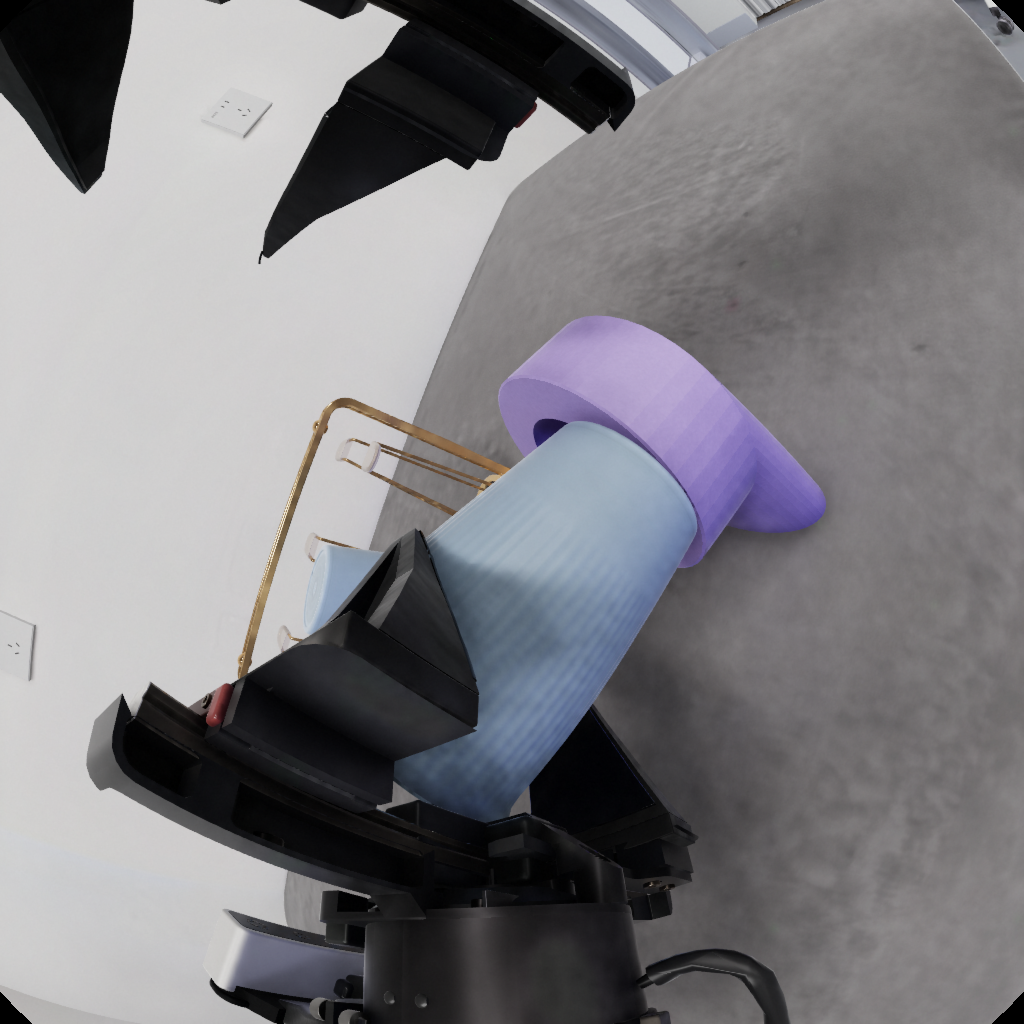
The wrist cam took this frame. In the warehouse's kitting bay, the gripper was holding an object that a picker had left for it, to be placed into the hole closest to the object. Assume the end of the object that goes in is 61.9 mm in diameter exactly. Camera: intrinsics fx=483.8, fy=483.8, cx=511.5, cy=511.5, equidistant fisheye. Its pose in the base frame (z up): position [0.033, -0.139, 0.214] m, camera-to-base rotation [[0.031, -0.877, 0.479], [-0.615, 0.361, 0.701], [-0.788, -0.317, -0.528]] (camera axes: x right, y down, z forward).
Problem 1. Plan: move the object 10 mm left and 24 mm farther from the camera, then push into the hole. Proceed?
Yes. It's already straight, so go ahead.
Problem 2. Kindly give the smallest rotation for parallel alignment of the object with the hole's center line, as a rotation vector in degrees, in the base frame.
[1, 1, 1]
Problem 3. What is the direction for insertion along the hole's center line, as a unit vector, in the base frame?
[0.74, -0.54, -0.41]
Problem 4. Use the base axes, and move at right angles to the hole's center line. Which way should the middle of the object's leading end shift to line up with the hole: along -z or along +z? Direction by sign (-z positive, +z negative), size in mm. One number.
6
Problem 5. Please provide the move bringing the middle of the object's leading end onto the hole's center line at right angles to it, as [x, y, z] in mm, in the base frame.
[12.8, 22.1, -6.0]
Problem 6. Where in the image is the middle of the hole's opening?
[593, 480]
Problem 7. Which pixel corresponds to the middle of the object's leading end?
[628, 482]
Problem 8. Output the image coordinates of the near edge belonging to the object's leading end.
[655, 456]
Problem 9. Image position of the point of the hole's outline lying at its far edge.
[579, 499]
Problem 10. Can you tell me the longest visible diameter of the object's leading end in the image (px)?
170 px
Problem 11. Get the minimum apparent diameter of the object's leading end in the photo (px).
63 px
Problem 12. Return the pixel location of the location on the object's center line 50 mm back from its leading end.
[530, 595]
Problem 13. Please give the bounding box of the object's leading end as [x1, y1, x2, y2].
[563, 419, 698, 539]
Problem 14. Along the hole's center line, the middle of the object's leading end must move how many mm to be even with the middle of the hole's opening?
1 mm
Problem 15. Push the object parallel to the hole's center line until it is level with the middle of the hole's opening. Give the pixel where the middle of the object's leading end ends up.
[630, 479]
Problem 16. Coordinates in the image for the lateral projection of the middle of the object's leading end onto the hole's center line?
[591, 482]
